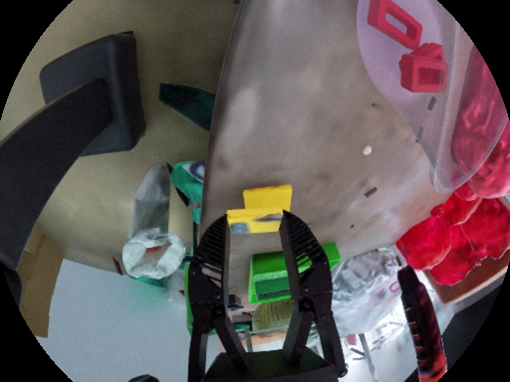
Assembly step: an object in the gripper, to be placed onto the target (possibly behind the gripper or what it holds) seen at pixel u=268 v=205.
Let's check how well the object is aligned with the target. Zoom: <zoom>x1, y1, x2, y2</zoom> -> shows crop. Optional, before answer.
<zoom>200, 150, 330, 280</zoom>
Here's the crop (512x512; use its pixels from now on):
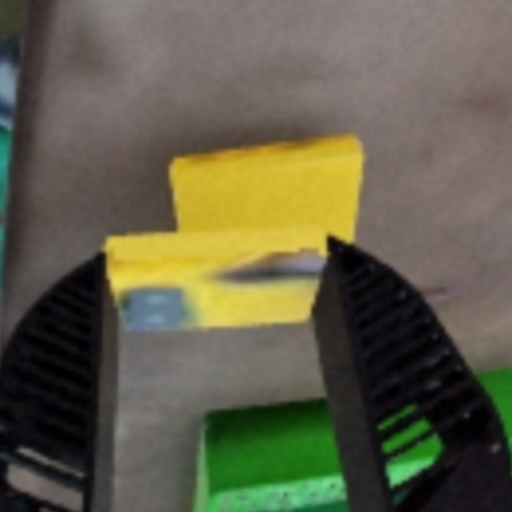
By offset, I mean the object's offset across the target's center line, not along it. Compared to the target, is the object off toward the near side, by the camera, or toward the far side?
Toward the near side, 5.5 mm.
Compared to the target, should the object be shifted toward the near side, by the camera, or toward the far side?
Toward the far side, 5.5 mm.
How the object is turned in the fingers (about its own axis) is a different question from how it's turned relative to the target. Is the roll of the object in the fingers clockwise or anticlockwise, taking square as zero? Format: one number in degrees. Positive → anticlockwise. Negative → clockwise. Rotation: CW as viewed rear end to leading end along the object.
0
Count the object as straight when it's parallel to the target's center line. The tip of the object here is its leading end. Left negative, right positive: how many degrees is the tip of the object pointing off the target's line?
6°
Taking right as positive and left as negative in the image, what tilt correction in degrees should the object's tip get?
-6°
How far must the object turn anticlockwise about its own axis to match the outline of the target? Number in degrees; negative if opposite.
+2
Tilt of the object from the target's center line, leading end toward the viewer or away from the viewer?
Toward
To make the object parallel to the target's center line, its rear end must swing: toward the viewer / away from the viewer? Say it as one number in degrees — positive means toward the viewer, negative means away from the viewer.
+9
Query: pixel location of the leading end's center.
(214, 267)
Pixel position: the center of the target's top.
(270, 218)
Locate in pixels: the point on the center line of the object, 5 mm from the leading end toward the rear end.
(216, 290)
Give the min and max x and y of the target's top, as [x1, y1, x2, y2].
[171, 153, 366, 274]
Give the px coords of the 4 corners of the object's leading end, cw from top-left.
(103, 233), (324, 221), (305, 293), (123, 304)
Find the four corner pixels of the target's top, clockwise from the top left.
(171, 181), (366, 153), (353, 248), (186, 274)
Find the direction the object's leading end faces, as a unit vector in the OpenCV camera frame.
[-0.06, -0.82, 0.57]
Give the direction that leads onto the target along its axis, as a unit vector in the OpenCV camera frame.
[-0.14, -0.70, 0.70]
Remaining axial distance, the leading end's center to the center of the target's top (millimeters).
13.8 mm
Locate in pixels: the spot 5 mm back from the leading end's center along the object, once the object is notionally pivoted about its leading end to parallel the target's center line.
(218, 287)
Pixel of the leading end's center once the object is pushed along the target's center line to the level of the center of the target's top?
(206, 215)
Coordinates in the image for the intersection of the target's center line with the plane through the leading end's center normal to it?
(283, 269)
